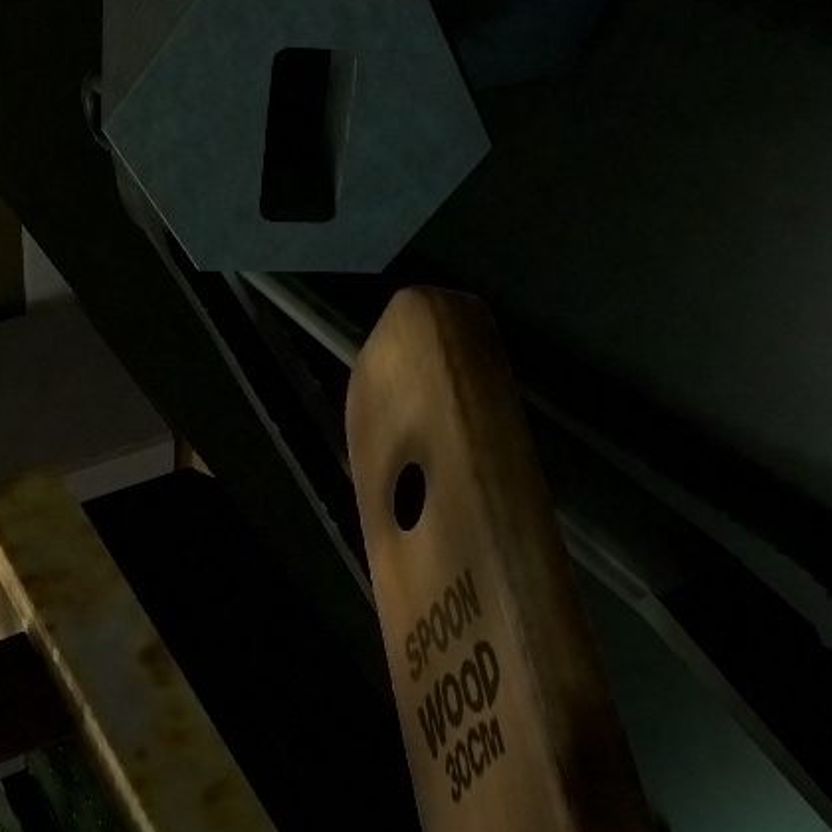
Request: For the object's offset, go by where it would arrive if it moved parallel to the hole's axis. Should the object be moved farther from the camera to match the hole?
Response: No
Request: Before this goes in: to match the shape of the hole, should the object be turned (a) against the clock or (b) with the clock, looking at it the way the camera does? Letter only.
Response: a
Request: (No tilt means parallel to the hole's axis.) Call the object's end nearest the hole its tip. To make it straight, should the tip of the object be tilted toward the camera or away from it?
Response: The tip should be tilted 7° away from the camera.
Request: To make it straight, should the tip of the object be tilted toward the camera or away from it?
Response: The tip should be tilted 7° away from the camera.
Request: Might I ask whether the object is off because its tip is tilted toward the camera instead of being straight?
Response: Yes
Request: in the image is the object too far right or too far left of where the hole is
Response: too far right
